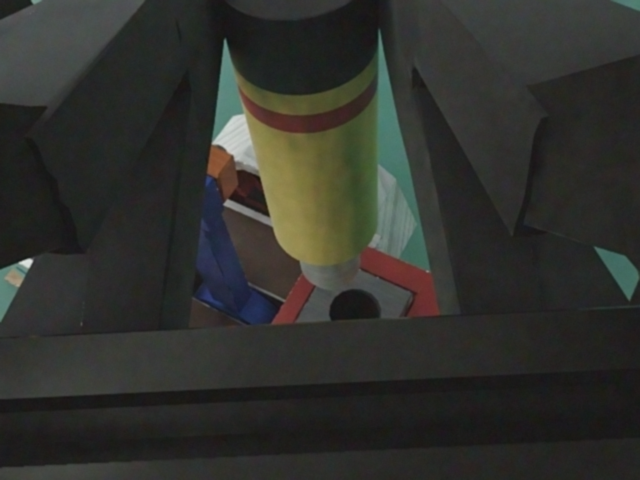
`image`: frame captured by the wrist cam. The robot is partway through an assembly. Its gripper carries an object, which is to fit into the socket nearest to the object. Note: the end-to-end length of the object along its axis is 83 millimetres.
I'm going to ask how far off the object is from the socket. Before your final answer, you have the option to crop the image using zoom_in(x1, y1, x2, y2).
zoom_in(150, 100, 460, 410)
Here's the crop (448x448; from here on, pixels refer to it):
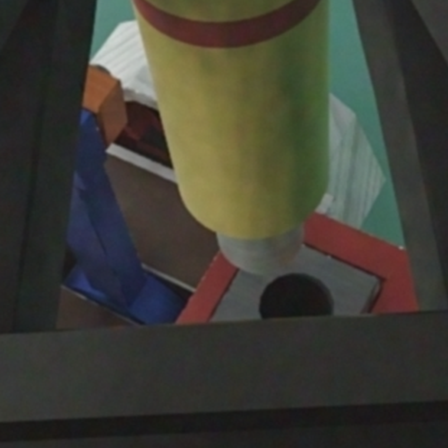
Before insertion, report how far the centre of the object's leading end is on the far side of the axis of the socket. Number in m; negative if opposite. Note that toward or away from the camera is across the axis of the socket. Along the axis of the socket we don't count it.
-0.0028
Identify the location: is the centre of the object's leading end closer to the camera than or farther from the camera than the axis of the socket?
closer
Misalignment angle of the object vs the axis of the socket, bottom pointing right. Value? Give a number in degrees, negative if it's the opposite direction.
0
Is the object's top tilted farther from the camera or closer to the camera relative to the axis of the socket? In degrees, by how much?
1 degree farther
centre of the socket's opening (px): (296, 306)
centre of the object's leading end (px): (261, 242)
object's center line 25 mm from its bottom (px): (251, 158)
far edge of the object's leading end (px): (259, 209)
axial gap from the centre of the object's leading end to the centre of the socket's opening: 0.0331 m
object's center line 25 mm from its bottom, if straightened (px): (252, 161)
